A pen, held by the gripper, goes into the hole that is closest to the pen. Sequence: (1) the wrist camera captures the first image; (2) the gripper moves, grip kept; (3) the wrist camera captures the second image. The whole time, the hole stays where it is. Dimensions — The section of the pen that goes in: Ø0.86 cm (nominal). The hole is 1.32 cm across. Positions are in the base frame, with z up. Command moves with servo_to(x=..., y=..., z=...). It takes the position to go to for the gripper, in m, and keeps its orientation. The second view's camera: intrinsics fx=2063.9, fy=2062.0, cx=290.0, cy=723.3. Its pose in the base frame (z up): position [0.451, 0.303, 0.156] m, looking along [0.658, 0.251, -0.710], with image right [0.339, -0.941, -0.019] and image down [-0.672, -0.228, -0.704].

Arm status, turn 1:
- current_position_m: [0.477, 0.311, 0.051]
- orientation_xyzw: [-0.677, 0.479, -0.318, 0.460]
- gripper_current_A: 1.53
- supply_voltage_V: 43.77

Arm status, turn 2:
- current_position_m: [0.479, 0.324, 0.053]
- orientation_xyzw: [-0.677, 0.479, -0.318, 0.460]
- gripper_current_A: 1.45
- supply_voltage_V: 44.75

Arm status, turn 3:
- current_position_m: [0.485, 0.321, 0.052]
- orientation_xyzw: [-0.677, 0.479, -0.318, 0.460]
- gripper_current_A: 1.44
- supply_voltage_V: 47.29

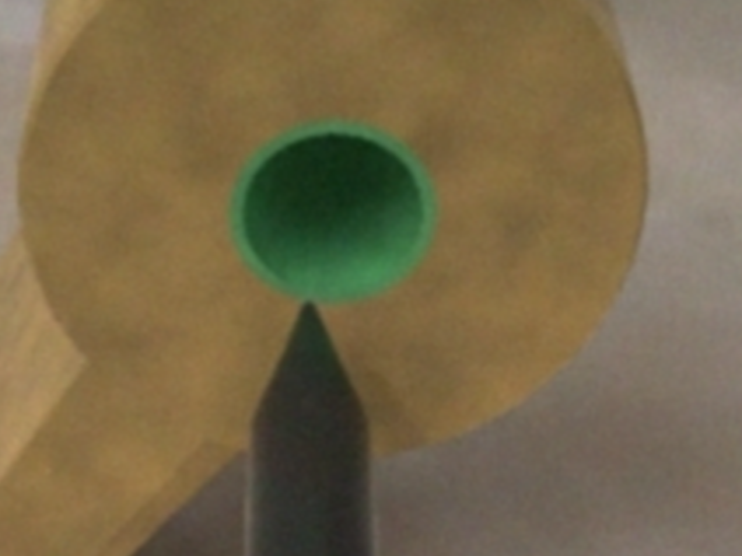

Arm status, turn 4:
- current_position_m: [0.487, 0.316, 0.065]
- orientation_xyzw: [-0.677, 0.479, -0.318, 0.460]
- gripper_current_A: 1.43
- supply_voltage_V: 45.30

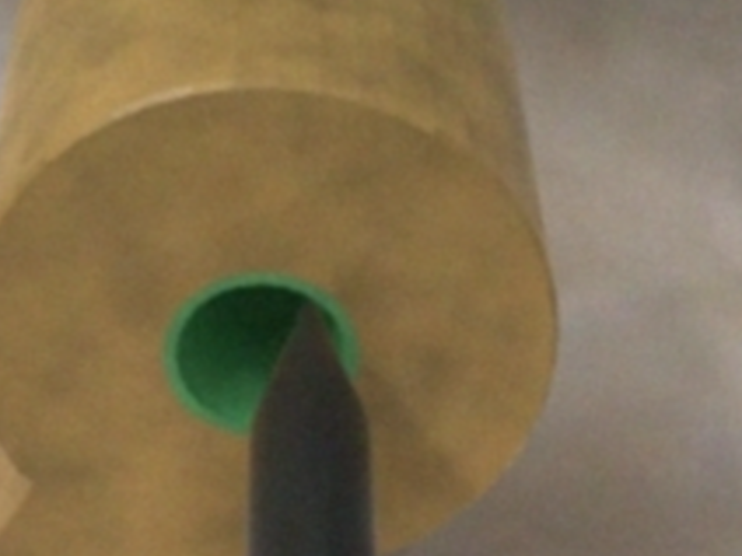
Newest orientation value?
[-0.677, 0.479, -0.318, 0.460]
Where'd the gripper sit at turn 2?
[0.479, 0.324, 0.053]
